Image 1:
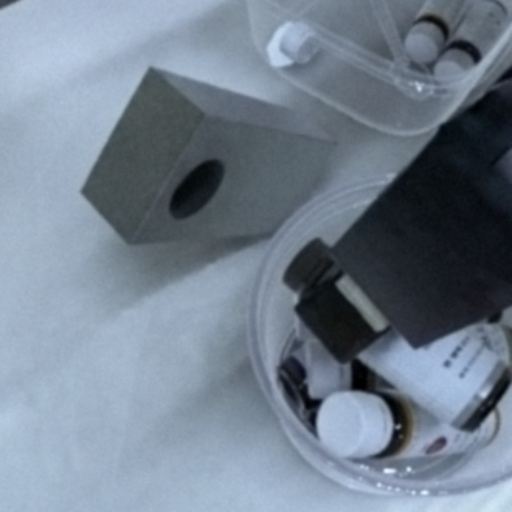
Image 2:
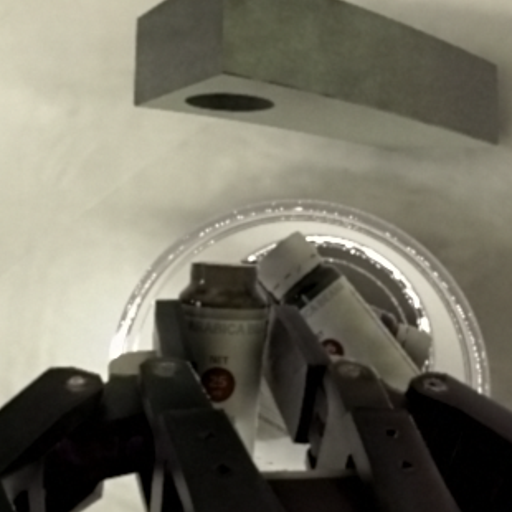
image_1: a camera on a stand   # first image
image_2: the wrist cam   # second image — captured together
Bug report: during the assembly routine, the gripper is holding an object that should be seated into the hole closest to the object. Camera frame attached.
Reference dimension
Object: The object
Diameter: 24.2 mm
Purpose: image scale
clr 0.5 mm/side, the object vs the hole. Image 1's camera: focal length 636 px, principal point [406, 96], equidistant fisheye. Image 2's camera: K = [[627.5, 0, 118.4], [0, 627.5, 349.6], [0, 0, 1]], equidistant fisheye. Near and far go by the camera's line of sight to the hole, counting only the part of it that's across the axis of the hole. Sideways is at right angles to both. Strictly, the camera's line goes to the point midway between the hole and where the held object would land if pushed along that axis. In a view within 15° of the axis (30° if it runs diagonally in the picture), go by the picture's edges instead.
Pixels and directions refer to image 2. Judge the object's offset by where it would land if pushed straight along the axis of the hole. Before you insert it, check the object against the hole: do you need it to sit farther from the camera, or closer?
Farther

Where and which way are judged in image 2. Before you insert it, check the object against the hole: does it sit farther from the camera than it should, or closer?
Closer

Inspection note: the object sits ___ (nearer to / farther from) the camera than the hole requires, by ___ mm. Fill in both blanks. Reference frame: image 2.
Nearer to, 7.1 mm
